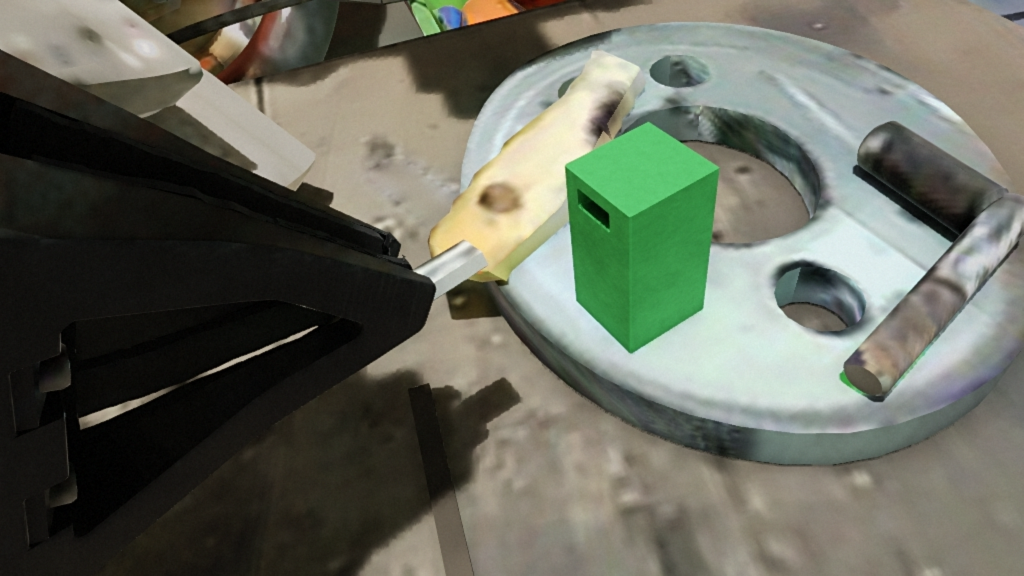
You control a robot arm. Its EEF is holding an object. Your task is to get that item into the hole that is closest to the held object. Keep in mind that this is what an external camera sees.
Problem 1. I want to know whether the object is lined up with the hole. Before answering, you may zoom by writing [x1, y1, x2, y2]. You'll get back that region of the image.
[350, 60, 650, 360]
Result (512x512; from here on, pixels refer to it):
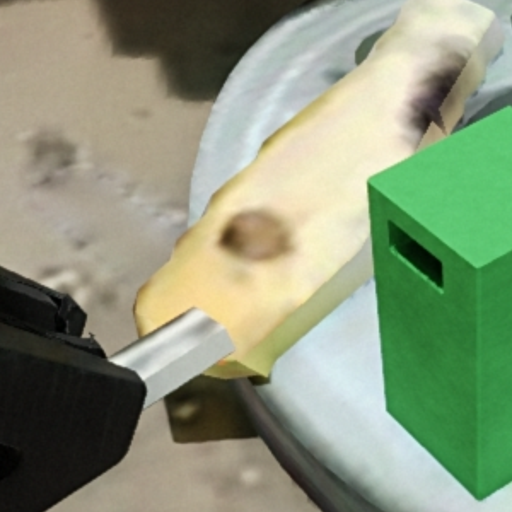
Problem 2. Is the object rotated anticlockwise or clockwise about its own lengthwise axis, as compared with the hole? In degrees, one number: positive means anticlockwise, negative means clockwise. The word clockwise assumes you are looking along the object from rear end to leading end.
20
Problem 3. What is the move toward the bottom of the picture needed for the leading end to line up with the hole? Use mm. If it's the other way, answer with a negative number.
4.0
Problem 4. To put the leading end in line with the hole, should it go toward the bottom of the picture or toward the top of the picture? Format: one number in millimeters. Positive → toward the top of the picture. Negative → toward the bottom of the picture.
-4.0
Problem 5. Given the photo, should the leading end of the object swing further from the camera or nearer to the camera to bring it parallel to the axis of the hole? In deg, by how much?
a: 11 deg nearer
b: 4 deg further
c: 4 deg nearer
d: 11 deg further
b
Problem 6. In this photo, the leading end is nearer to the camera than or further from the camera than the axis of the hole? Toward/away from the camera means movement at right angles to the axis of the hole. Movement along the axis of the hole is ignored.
Nearer
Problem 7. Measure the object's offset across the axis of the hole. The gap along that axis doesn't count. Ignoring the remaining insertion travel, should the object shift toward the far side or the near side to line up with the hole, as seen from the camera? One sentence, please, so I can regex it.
It should shift toward the far side.
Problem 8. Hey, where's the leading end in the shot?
(215, 327)
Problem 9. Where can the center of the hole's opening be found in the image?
(415, 256)
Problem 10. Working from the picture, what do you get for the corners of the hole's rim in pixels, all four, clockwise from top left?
(387, 217), (442, 262), (443, 295), (389, 250)
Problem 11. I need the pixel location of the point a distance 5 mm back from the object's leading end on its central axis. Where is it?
(181, 348)
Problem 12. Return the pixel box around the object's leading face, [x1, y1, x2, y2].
[194, 303, 237, 351]
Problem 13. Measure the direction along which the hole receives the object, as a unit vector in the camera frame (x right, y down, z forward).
[0.84, -0.46, 0.29]
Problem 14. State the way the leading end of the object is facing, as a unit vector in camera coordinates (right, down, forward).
[0.82, -0.53, 0.21]
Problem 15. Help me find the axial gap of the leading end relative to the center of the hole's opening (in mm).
30.3 mm
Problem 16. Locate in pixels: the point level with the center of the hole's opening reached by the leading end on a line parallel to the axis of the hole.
(416, 221)
